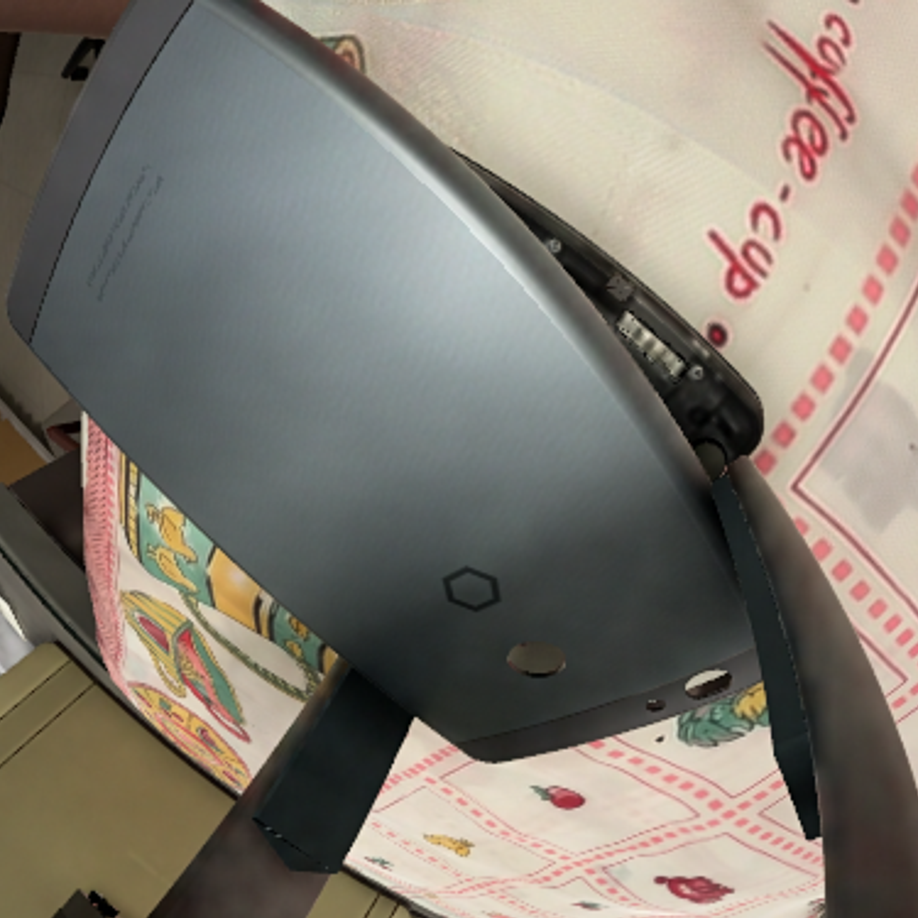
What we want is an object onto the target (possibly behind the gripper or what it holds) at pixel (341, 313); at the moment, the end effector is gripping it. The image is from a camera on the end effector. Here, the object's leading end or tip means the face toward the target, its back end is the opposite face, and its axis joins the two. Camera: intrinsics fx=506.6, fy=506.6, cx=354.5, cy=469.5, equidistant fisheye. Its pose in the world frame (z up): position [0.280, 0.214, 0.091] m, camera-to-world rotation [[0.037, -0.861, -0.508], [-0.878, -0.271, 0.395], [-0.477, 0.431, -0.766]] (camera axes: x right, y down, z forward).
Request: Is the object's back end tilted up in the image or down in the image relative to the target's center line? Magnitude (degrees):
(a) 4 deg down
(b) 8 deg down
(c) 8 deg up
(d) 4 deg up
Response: a
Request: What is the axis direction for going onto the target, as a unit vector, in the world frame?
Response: [0.00, 0.00, -1.00]
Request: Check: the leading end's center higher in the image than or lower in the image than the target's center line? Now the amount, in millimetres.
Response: lower, 17 mm
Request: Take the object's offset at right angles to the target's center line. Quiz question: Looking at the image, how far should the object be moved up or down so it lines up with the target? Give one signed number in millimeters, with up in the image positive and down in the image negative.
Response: +17 mm
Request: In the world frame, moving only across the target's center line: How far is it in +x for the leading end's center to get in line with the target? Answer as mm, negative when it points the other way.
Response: +16
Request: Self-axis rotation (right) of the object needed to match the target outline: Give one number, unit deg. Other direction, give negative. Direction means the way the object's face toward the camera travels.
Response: -14
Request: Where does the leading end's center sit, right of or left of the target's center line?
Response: right
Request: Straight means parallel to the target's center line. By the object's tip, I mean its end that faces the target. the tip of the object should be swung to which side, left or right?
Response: right
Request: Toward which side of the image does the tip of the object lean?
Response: Left
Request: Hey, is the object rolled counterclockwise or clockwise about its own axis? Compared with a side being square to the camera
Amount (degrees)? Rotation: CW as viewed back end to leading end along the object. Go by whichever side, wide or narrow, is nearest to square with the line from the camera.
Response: clockwise, 19 deg
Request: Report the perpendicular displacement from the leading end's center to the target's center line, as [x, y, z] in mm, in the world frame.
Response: [16.0, 20.7, 0.0]
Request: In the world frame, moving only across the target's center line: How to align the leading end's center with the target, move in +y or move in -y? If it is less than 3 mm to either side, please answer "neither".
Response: +y
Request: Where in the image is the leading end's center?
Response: (383, 464)
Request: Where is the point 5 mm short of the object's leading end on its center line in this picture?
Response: (373, 482)
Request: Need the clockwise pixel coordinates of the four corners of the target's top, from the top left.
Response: (166, 32), (782, 429), (520, 644), (94, 284)
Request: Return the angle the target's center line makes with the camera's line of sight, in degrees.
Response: 32 deg
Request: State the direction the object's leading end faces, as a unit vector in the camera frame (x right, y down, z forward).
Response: [0.34, -0.52, 0.78]
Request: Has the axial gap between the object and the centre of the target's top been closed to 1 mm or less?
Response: no
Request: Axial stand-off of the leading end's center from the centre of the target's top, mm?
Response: 23 mm
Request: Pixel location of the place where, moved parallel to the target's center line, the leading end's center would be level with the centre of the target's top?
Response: (435, 413)
